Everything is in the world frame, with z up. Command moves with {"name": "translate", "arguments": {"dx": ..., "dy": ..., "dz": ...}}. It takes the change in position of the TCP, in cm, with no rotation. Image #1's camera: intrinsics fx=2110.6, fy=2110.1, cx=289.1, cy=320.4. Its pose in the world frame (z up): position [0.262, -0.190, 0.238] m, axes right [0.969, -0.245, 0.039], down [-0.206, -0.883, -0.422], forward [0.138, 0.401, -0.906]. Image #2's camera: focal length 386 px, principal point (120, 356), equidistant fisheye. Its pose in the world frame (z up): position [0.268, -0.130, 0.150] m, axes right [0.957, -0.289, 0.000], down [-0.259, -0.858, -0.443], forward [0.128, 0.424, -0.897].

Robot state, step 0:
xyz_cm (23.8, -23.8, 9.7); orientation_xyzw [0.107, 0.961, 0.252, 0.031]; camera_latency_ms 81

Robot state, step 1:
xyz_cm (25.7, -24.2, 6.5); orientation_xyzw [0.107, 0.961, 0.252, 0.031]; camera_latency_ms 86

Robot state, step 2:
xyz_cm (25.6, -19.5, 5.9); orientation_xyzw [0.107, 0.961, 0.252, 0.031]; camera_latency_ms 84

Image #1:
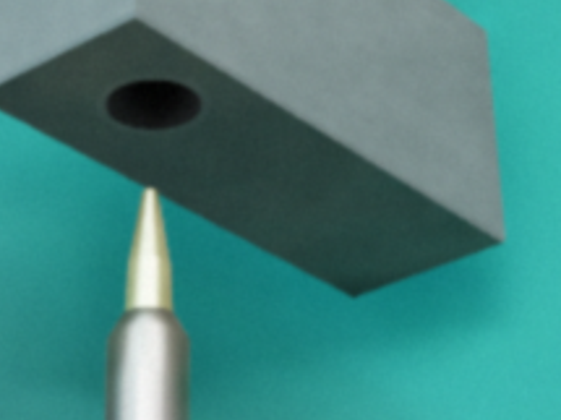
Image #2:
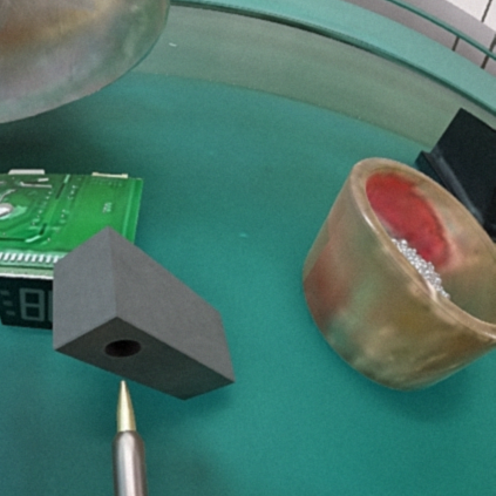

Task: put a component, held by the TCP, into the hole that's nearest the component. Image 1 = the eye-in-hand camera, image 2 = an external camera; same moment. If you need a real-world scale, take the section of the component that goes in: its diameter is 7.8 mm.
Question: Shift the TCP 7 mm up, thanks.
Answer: {"name": "translate", "arguments": {"dx": 0.0, "dy": 0.0, "dz": 0.7}}

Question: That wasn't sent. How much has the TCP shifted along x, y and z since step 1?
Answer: (-0.1, 4.7, -0.6)
